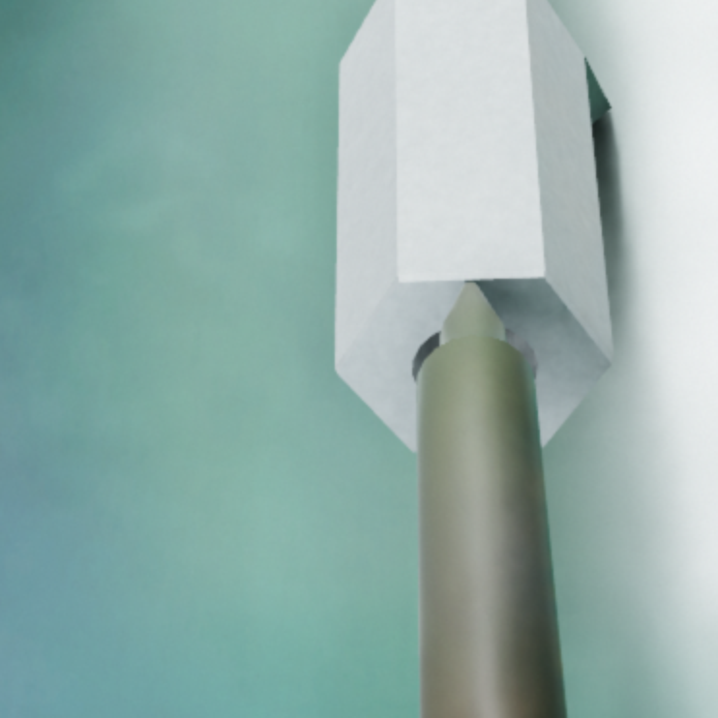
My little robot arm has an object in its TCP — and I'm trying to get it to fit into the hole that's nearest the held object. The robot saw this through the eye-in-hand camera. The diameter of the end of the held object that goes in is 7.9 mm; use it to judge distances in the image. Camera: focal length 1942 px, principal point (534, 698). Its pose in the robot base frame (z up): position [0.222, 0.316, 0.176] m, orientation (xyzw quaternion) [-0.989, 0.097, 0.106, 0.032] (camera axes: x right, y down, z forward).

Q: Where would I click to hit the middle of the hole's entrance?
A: (474, 368)
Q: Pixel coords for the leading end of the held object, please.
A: (470, 289)
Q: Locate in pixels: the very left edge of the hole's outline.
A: (411, 371)
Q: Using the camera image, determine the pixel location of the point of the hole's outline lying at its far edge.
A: (476, 412)
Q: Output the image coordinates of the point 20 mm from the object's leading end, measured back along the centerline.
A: (479, 457)
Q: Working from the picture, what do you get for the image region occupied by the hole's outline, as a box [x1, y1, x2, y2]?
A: [412, 323, 536, 412]
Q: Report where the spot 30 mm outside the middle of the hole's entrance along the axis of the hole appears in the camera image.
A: (488, 692)
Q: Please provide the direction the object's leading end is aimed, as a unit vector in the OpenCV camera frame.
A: [-0.05, -0.69, 0.72]
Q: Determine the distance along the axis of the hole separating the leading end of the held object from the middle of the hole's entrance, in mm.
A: 0.9 mm
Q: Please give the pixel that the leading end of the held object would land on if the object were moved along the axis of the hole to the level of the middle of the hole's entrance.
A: (470, 280)
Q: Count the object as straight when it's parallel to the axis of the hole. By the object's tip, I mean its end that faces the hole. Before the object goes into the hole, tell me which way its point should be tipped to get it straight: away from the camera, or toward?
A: Toward
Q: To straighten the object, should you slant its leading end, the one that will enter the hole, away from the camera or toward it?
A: toward
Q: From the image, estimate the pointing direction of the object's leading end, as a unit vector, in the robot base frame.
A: [-0.06, 0.75, -0.66]
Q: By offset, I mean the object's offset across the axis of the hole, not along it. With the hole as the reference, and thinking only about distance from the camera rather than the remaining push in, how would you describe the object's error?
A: Closer to the camera than the target
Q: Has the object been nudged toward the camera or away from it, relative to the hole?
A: Toward it
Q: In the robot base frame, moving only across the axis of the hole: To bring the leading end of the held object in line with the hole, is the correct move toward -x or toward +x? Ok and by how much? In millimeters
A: -x, 2.4 mm
